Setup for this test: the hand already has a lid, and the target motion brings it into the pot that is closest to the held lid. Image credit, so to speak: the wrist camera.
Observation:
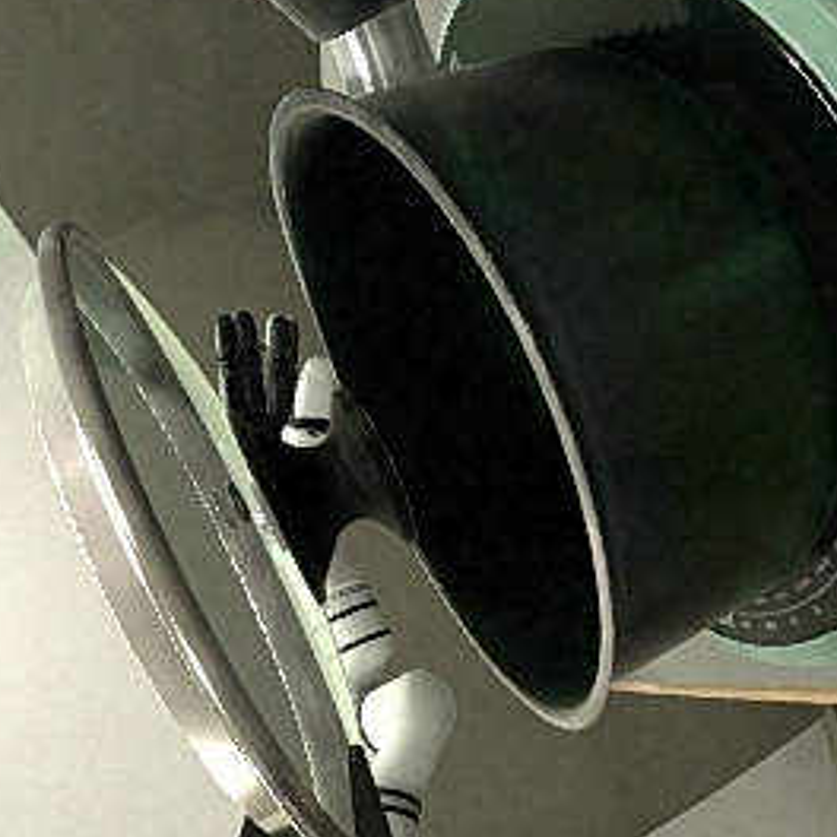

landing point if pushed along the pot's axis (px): (423, 443)

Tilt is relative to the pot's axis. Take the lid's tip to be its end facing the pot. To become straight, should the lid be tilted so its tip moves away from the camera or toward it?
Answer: It should be tilted so its tip moves away from the camera.

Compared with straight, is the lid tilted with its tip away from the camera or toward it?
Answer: It's tilted with its tip toward the camera.
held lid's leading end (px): (386, 460)
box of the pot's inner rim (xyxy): [287, 114, 599, 712]

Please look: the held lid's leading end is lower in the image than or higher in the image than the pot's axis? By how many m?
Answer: 0.0058 m lower

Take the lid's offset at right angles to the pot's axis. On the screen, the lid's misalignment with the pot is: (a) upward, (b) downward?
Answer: (b) downward
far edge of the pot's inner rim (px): (371, 447)
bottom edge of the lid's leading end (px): (417, 525)
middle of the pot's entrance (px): (418, 423)

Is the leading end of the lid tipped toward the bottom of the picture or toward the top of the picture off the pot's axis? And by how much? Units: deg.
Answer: 1 degree up
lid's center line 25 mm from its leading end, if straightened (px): (306, 496)

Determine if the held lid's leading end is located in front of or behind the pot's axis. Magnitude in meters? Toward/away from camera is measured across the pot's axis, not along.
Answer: Can't tell exactly from this view: somewhere between 0.0030 m in front and 0.0130 m behind. I'd look again from closer, or from another side.
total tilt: 3 degrees
